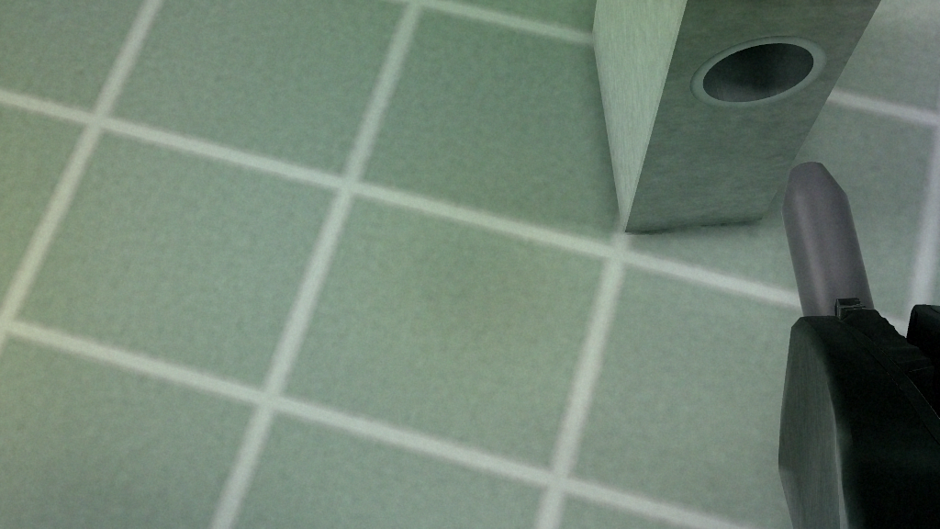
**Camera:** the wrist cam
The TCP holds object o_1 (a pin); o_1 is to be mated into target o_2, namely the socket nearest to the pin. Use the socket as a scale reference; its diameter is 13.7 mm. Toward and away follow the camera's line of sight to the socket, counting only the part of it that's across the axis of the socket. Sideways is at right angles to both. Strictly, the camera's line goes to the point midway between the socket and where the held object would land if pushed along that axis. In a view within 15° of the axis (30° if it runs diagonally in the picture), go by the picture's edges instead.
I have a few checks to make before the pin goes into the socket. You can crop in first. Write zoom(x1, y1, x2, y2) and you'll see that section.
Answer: zoom(530, 0, 940, 410)
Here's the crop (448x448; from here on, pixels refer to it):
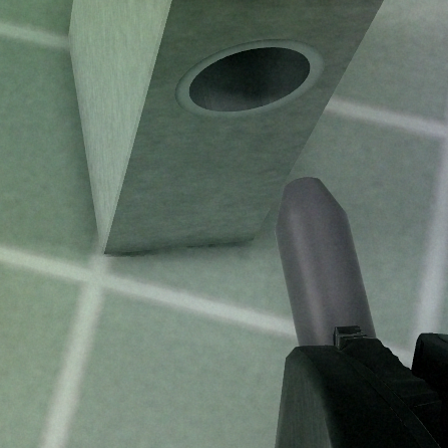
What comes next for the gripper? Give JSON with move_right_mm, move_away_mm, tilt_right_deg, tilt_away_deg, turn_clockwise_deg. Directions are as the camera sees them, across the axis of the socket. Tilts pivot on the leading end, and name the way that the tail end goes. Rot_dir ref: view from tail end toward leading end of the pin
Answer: {"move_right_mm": -3.2, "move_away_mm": -3.4, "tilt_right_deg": 0, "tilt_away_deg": -1, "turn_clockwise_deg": 0}
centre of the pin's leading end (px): (301,183)
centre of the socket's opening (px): (248,81)
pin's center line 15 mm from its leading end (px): (329,307)
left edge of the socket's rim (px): (189,96)
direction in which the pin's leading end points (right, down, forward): [-0.09, -0.93, 0.36]
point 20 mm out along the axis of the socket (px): (283,238)
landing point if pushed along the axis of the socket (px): (279,87)
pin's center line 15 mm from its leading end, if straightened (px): (329,307)
